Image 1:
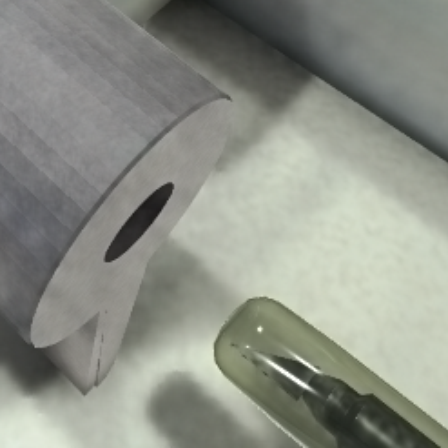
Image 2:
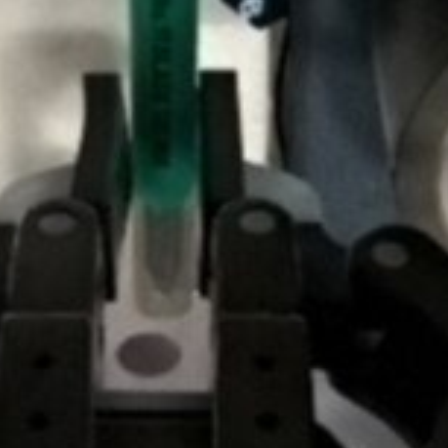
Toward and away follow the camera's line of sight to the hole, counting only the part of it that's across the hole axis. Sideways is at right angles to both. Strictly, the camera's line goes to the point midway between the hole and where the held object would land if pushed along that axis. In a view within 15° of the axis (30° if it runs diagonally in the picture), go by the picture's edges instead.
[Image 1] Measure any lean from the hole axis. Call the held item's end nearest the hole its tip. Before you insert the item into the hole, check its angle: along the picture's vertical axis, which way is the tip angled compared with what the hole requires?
Down
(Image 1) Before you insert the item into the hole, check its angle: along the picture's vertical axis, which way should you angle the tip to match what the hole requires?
Up
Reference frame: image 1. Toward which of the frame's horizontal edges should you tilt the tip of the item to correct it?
Toward the top edge
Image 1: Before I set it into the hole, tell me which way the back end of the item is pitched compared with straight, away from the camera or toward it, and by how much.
Toward the camera by 7°
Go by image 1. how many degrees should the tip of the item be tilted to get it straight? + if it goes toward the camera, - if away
+7°
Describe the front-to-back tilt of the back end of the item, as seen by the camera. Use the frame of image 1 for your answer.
Leaning toward the camera
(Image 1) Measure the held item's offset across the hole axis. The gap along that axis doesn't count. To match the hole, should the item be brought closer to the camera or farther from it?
Farther
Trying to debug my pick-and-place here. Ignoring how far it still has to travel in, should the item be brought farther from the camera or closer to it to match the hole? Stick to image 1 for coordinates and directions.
Farther
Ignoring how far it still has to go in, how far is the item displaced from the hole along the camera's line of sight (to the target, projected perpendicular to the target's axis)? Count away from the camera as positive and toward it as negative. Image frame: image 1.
-4.7 mm
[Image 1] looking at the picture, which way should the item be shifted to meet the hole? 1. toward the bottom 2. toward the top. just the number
2
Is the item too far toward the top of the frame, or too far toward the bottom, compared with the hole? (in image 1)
Too far toward the bottom
